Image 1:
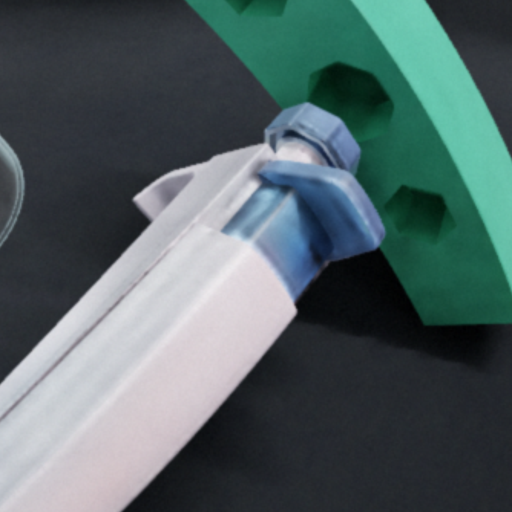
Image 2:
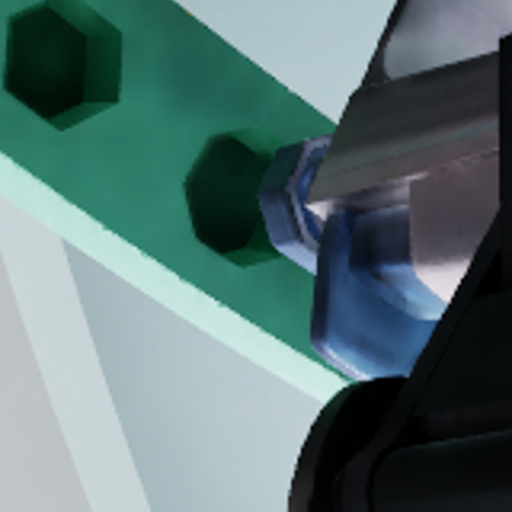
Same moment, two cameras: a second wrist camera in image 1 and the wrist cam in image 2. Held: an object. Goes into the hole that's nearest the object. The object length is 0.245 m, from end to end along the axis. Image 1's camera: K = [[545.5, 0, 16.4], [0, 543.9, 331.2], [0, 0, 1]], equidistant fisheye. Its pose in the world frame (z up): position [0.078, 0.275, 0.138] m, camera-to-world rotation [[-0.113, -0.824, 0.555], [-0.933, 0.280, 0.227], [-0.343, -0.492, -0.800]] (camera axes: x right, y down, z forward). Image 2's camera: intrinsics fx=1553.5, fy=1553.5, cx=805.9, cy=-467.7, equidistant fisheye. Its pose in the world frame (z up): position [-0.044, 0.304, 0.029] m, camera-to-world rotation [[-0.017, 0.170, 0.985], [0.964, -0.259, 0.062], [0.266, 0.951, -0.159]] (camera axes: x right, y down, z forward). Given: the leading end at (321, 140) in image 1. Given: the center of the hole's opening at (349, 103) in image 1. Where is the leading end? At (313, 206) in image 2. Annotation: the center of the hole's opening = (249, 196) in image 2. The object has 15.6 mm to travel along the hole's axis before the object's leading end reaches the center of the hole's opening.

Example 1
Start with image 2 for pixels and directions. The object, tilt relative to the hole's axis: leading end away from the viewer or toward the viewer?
Toward

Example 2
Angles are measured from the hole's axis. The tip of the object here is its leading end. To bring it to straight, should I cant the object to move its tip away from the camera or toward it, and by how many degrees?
Tip away from the camera, 8°

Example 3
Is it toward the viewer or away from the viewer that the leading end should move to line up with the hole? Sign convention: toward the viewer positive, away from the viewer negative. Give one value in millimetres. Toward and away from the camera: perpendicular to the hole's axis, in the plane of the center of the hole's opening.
2

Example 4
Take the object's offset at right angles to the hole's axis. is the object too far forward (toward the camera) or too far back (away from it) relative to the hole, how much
too far back, 2 mm

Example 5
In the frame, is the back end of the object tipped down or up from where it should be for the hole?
up

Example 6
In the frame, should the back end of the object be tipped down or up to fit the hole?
down

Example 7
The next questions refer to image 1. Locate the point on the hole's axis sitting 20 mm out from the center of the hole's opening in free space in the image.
(322, 161)

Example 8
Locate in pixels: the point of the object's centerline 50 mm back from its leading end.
(160, 332)

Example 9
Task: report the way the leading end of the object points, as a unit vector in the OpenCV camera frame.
[0.69, -0.73, 0.03]

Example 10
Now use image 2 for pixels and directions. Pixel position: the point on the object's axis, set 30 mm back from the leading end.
(462, 177)

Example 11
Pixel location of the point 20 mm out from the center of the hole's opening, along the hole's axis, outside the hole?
(316, 202)

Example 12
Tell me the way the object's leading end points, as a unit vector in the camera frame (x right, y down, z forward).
[-0.79, 0.40, 0.46]

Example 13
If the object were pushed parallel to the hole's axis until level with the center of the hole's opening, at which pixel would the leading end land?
(261, 200)

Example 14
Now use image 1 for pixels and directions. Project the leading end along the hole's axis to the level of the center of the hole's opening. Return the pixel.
(342, 97)
